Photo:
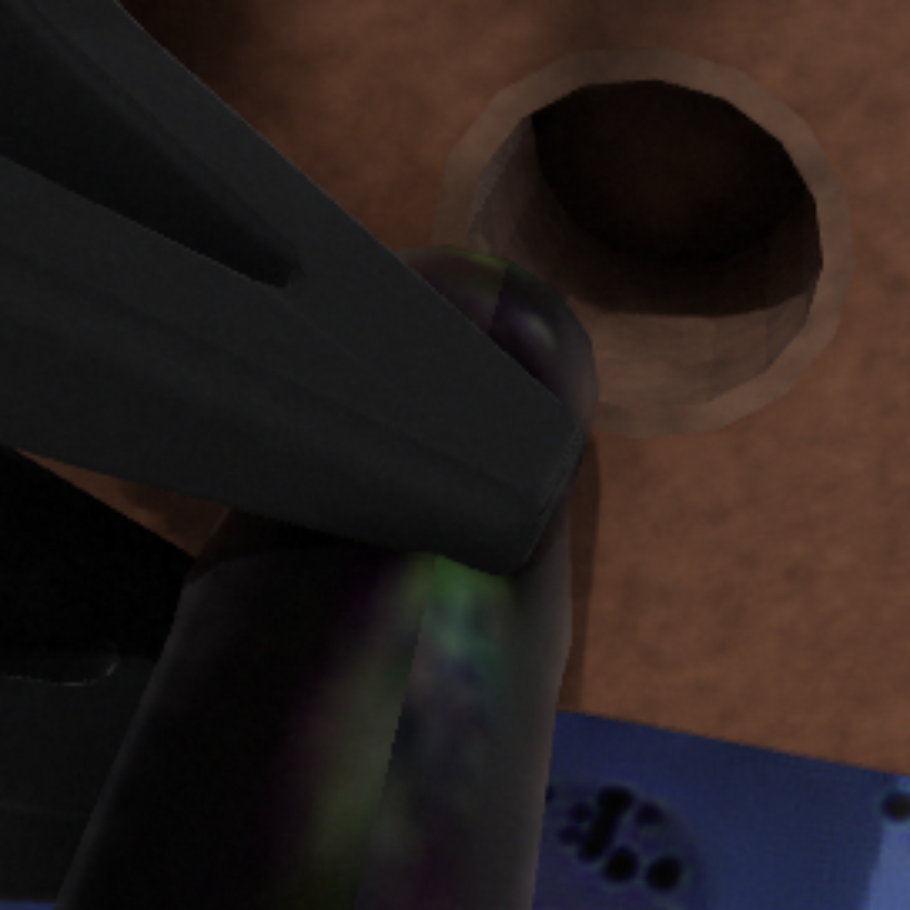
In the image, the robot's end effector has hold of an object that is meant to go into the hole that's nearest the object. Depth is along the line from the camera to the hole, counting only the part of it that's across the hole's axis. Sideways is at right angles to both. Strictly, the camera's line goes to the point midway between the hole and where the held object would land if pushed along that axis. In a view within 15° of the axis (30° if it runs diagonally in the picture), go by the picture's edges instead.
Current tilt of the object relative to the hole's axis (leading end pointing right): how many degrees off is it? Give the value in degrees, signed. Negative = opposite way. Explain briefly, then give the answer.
Leading end at (447, 378)
50 mm back along its center line: (324, 843)
If it were straight, that would be at (222, 840)
The difference has a component of 97.0 px right
At about 27.48 px/mm, that's 97.0 / 27.48 = 3.5 mm
Its rear end leans asin(3.5 / 50) = 4° that way, so its leading end points left
=> -4
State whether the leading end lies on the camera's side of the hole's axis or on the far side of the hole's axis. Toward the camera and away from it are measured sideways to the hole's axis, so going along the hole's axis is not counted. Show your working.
Leading end at (447, 378), hole at (648, 250)
Gap along the axis ≈ 8.2 mm
Pushed straight in, it lands at (468, 334)
Its miss has a component of 140.0 px away from the camera
Scale that way ≈ 13.88 px/mm
Offset = 140.0 / 13.88 = 10.1 mm
=> far side
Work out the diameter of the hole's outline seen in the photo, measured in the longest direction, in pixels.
359 px
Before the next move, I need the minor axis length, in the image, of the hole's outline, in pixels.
325 px
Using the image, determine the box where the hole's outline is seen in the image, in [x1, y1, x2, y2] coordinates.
[465, 78, 823, 410]
